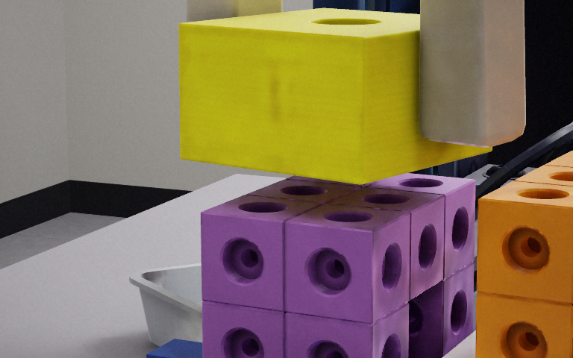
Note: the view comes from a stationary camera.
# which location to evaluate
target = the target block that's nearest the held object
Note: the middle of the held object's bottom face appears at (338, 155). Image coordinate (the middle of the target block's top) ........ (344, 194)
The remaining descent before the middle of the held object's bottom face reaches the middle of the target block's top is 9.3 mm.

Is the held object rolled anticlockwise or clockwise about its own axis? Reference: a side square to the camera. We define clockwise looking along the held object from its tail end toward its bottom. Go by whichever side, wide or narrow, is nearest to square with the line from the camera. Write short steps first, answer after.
Across its bottom, its midline runs from (253, 144) to (431, 167)
Square to the camera, that would run from (229, 154) to (448, 156)
So it's rolled about 36° clockwise
Final answer: clockwise
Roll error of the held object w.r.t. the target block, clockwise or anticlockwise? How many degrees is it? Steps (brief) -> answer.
Across its bottom, its midline runs from (253, 144) to (431, 167)
Matched to the target block, that would run from (242, 146) to (440, 164)
So it's rolled about 11° clockwise
Final answer: 11° clockwise
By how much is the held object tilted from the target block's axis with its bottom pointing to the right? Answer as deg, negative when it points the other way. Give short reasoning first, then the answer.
Bottom at (338, 155)
30 mm back along its center line: (339, 21)
If it were straight, that would be at (338, 21)
The difference has a component of 1.0 px to the right
At about 4.55 px/mm, that's 1.0 / 4.55 = 0.2 mm
Its tail end leans asin(0.2 / 30) = 0° that way
Final answer: 0
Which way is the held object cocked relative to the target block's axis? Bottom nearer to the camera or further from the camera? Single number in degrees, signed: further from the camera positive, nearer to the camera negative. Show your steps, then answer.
If it were straight, the held object would be seen about 79° from end-on
It's seen about 80° from end-on
Its tail end leans 80 - 79 = 1° further from the camera, so its bottom points nearer to the camera
Final answer: -1
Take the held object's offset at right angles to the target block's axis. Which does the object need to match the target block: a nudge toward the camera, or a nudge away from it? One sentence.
It needs a nudge away from the camera.
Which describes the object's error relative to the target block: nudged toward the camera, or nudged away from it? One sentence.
It's nudged toward the camera.
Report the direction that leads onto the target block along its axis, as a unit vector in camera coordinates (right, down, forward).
[0.01, 0.98, 0.20]
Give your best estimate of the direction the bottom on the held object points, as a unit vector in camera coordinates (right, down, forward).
[0.00, 0.98, 0.18]
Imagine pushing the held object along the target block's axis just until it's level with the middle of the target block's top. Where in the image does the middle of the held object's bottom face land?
(338, 196)
